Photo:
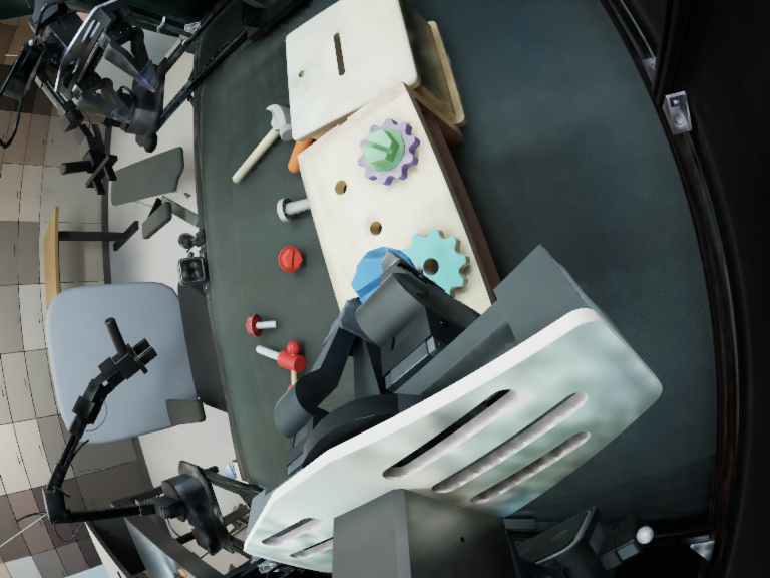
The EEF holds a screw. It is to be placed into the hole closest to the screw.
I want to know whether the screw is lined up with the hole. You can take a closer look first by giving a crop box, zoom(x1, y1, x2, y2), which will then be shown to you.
zoom(390, 210, 500, 320)
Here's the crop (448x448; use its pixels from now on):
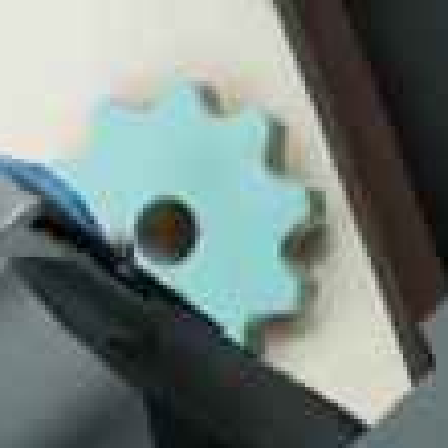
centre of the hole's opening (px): (166, 231)
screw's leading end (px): (103, 251)
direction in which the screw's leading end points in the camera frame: [0.41, -0.14, 0.90]
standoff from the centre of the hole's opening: 31.6 mm
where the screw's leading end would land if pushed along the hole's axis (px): (190, 250)
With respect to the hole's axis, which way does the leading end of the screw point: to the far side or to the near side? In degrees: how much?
Hard to tell from this view: probably between 5° to the near side and 27° to the far side. I'd look again from closer, or from another side.
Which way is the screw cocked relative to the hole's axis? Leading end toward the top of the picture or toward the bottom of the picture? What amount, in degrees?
Hard to tell from this view: somewhere between 19° up and 13° down. A closer look or another angle would help.
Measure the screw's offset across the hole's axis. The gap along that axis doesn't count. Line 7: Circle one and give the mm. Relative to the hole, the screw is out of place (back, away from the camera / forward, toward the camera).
Forward, toward the camera, 4.5 mm
